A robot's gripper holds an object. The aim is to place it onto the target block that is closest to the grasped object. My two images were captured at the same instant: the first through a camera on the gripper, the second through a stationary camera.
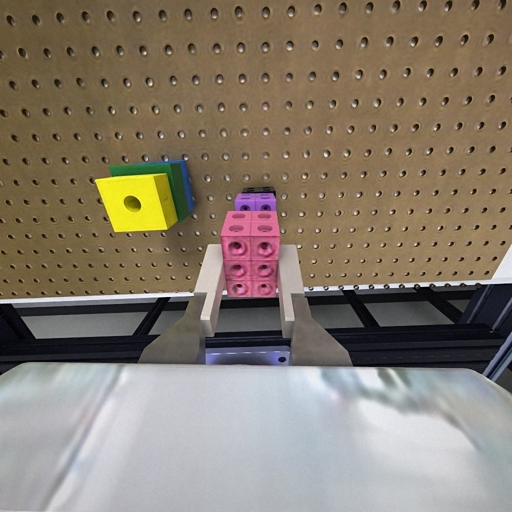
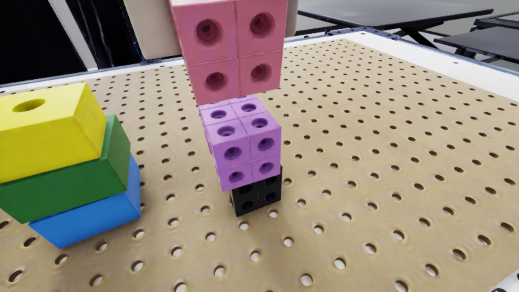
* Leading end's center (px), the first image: (252, 241)
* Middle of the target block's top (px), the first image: (255, 228)
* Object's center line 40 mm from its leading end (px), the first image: (250, 269)
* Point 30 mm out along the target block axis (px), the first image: (255, 239)
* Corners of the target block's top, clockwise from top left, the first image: (234, 199), (276, 199), (274, 254), (237, 254)
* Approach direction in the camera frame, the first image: [0.00, -0.44, 0.90]
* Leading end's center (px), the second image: (224, 65)
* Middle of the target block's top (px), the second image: (233, 110)
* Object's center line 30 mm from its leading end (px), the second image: (217, 4)
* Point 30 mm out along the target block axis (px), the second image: (228, 64)
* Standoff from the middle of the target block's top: 30.5 mm
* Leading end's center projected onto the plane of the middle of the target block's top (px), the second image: (230, 113)
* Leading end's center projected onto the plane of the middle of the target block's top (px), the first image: (253, 230)
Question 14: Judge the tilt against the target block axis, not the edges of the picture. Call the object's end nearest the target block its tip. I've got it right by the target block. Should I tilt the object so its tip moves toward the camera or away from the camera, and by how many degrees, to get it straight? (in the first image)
Tip away from the camera, 10°
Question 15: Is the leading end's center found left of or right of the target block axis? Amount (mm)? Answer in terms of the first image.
Left, 2.6 mm
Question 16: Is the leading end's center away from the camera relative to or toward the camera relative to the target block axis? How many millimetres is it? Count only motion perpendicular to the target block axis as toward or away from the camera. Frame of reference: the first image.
Away, 2.4 mm
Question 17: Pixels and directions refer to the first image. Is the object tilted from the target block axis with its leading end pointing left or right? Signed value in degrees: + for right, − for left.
0
